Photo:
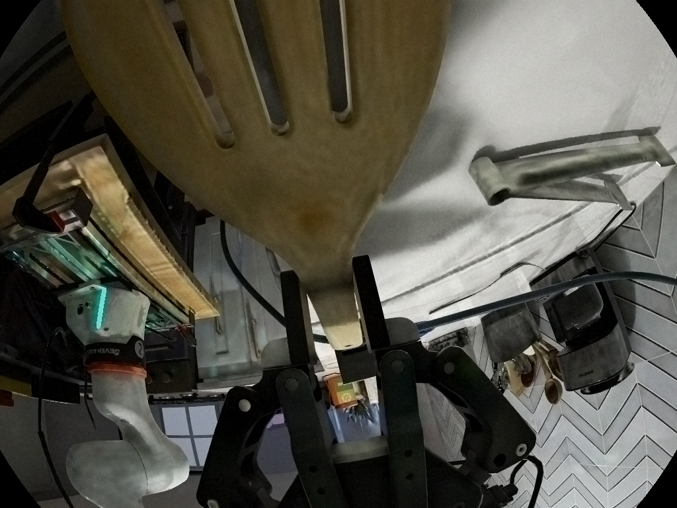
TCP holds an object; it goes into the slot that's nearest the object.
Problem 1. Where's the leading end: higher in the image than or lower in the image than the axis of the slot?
lower

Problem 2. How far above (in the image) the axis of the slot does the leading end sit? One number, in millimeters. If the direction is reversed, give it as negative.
-2.6

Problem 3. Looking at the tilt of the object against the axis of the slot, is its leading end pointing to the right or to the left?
right

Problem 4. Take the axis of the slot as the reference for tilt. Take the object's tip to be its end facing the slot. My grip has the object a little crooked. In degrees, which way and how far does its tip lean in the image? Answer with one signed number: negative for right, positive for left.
-4°

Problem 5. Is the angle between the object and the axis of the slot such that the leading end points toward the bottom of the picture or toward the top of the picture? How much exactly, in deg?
1° down

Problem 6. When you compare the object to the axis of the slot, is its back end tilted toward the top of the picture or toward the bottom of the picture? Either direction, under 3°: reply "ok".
ok
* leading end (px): x=347, y=345
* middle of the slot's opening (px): x=354, y=348
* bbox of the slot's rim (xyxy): [341, 342, 367, 355]
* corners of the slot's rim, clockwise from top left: x=341, y=348, x=365, y=342, x=367, y=349, x=343, y=355
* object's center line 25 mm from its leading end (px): x=346, y=340
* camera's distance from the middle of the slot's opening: 31.8 cm
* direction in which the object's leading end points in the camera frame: [0.09, 0.49, 0.87]
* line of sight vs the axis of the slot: 9°

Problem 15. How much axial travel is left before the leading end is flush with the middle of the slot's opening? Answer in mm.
Unclear from nearly end-on: about 31 to 63 mm. A side view would settle it.
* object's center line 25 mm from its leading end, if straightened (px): x=348, y=340
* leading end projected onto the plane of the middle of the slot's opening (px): x=346, y=351
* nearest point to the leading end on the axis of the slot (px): x=356, y=342
